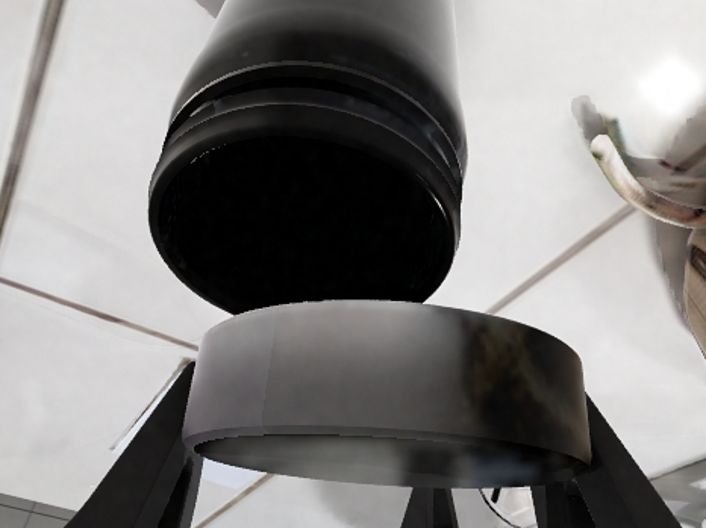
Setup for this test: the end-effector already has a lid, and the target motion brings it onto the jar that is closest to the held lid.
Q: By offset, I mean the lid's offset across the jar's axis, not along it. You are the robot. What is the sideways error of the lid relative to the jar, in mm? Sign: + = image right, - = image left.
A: +18.0 mm
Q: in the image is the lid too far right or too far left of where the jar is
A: too far right
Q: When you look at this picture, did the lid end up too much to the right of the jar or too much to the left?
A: right
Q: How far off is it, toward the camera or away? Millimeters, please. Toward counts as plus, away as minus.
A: -7.5 mm
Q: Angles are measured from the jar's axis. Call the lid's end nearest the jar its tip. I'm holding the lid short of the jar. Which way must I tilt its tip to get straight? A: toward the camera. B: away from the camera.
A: B
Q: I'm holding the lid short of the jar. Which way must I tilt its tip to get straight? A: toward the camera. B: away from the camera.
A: B
